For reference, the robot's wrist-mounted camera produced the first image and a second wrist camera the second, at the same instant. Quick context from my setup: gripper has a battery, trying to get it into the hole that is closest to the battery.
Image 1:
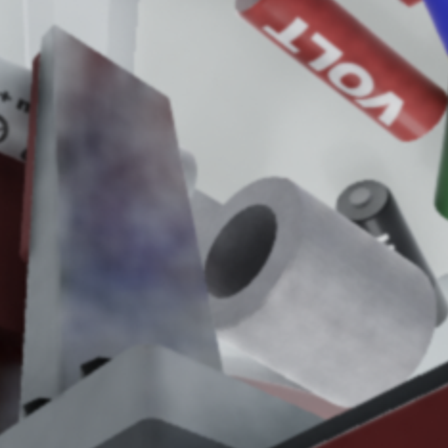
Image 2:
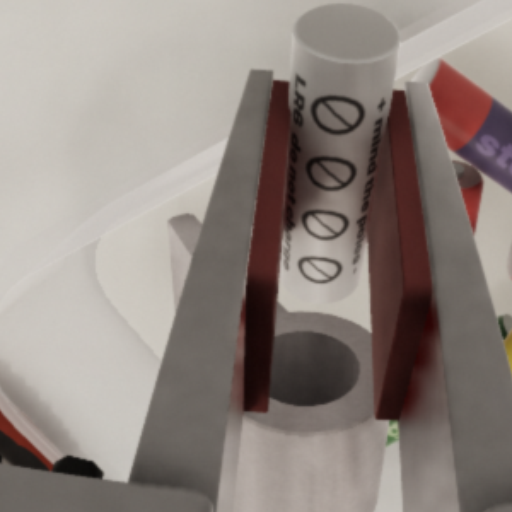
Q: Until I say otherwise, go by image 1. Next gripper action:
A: Tilt the battery's tail end 6° up in the image and 13° farther from the camera, pivoting on its leading end. Shift the battery 4 mm down in the image and 3 mm closer to the camera. Then guide it straight in.
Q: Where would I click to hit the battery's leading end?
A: (178, 186)
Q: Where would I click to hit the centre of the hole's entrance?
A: (238, 250)
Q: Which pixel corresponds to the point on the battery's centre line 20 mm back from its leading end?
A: (93, 147)
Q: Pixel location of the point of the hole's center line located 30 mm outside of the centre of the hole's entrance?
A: (111, 171)
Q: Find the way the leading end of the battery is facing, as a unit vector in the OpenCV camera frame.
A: [0.78, 0.34, 0.53]
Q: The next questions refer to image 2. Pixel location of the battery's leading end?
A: (318, 279)
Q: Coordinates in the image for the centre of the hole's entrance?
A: (304, 366)
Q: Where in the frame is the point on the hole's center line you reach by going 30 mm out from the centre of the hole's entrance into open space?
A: (309, 225)
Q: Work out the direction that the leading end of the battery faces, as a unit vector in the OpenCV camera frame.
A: [-0.07, 0.74, 0.67]
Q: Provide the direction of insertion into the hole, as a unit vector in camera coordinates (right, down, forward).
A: [-0.03, 0.89, 0.46]
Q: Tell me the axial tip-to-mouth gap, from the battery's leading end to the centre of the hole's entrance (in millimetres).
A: 16
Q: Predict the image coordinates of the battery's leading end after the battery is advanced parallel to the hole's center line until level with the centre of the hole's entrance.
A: (315, 351)
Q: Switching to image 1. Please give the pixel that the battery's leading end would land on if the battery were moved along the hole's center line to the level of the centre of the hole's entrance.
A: (244, 228)
